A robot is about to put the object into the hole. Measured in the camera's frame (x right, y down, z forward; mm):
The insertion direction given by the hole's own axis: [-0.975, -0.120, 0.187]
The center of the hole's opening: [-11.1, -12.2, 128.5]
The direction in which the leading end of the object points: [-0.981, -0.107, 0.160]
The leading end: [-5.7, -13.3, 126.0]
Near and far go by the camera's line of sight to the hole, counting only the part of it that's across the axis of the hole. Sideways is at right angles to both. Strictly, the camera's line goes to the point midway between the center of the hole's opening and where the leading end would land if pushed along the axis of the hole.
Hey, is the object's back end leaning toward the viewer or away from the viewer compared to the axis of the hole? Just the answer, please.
Away
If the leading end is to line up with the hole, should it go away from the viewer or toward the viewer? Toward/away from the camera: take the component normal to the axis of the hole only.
Away
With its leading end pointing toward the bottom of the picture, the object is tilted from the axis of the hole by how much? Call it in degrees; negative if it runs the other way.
+0.6
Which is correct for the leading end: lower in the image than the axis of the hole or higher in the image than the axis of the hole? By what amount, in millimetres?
Higher, 2 mm
